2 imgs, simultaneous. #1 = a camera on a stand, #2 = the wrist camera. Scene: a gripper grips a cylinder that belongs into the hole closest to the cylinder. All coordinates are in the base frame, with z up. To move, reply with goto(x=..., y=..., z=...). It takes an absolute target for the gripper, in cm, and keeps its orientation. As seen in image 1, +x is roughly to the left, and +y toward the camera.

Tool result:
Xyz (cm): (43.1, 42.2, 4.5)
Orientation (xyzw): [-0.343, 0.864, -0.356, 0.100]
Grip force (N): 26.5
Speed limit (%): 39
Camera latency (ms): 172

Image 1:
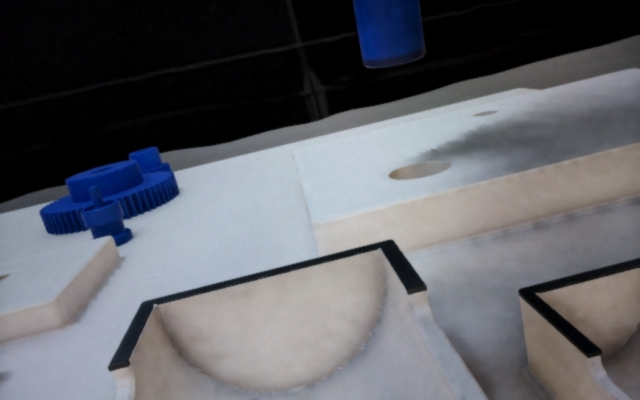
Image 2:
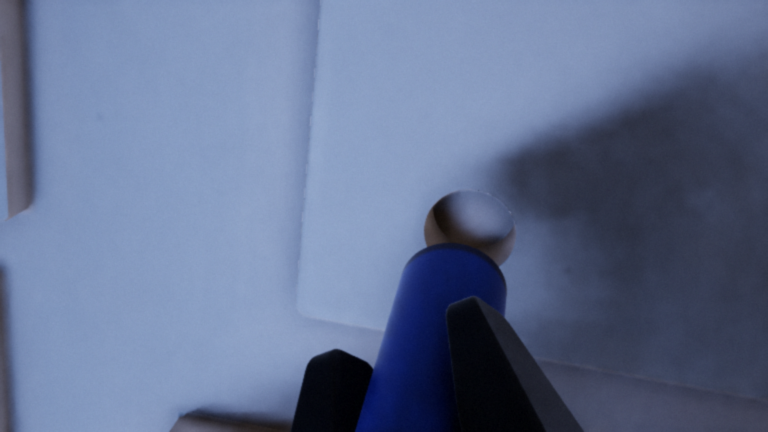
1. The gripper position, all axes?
(43.1, 42.2, 4.5)

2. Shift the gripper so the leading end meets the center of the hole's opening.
goto(x=43.0, y=42.4, z=1.5)
